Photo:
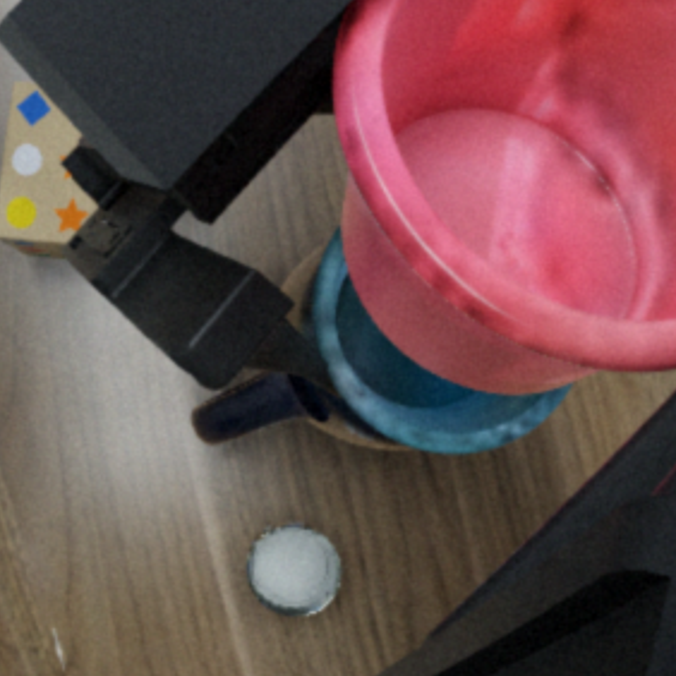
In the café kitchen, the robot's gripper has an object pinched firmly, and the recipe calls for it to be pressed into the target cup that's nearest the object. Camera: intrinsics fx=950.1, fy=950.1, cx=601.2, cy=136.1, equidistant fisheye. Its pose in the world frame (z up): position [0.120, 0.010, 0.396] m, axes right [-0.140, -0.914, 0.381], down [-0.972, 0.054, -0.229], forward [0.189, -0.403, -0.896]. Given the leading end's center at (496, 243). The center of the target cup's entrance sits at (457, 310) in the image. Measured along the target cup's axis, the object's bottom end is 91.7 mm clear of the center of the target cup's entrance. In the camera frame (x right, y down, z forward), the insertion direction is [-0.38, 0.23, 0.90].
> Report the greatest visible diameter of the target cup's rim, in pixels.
246 px
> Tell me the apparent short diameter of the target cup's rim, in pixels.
233 px
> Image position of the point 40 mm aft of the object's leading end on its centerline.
(591, 123)
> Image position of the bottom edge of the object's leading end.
(509, 396)
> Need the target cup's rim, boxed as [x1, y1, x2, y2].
[336, 189, 571, 433]
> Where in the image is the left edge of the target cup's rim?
(334, 304)
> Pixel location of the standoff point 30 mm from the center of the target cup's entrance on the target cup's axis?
(488, 303)
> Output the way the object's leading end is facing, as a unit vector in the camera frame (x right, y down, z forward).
[-0.41, 0.49, 0.77]
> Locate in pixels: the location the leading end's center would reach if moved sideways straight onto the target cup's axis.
(584, 279)
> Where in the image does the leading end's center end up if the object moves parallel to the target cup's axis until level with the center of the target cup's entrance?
(398, 287)
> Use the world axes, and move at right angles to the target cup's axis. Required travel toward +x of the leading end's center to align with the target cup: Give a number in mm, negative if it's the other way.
-7.7
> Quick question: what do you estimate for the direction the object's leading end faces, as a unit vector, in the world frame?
[-0.28, 0.09, -0.96]
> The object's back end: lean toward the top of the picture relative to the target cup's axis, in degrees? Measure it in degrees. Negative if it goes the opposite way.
16.6
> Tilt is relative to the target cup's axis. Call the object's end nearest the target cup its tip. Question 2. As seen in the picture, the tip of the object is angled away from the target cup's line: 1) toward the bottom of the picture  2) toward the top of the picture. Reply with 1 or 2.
1
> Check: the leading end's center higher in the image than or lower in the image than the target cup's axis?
Higher
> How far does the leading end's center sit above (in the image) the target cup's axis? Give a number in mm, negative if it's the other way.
5.3
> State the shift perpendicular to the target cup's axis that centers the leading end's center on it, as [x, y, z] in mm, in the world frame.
[-7.7, -15.0, 0.0]
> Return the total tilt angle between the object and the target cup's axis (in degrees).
16.9 deg
